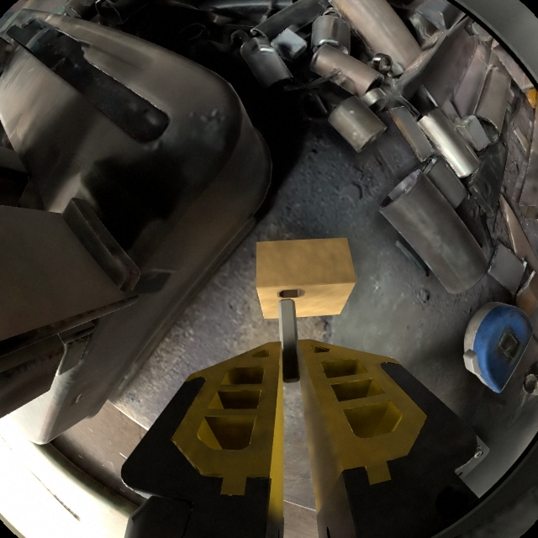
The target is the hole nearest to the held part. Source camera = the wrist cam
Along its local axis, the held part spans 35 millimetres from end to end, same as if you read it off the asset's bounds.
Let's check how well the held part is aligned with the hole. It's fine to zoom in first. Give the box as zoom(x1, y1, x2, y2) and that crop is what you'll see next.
zoom(210, 260, 320, 370)
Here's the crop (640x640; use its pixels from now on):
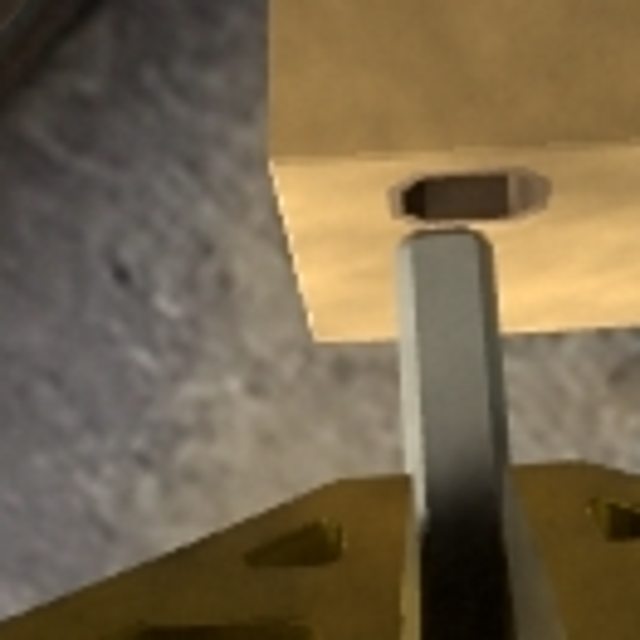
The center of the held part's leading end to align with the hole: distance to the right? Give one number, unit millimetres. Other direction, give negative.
2
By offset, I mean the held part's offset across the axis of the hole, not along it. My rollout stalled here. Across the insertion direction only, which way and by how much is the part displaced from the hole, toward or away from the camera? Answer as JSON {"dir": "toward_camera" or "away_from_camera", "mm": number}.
{"dir": "toward_camera", "mm": 4}
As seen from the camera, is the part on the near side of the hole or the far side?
near
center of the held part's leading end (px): [442, 235]
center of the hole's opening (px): [469, 198]
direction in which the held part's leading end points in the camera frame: [-0.03, -0.84, 0.54]
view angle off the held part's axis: 64.6°
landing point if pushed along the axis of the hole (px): [439, 180]
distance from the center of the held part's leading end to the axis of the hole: 4 mm
